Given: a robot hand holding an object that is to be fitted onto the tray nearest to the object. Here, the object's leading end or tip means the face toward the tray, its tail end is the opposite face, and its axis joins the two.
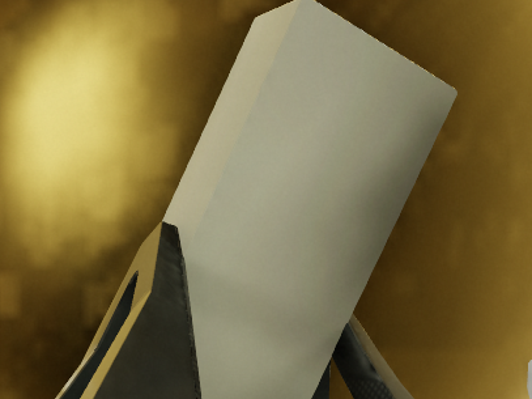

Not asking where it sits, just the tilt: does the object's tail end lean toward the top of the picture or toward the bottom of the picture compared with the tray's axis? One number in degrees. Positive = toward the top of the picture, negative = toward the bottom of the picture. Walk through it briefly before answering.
Leading end at (254, 208)
30 mm back along its center line: (298, 229)
If it were straight, that would be at (298, 227)
The difference has a component of 2.4 px toward the bottom of the picture
At about 3.9 px/mm, that's 2.4 / 3.9 = 0.6 mm
Its tail end leans asin(0.6 / 30) = 1° that way, so its leading end points toward the top of the picture
Final answer: -1
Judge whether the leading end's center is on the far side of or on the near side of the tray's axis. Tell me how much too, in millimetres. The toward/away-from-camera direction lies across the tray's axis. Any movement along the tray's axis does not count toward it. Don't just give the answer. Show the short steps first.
Leading end at (254, 208), tray at (296, 215)
Gap along the axis ≈ 2.3 mm
Pushed straight on, it lands at (251, 207)
Its miss has a component of 44.2 px to the near side
Scale that way ≈ 2.8 px/mm
Offset = 44.2 / 2.8 = 15.8 mm
Final answer: 15.8 mm to the near side
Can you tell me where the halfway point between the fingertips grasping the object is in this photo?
(246, 270)
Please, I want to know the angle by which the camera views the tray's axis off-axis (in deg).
29
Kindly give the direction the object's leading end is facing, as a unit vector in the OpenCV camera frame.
[-0.34, -0.16, 0.93]
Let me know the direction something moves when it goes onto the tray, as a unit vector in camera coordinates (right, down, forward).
[-0.34, -0.14, 0.93]
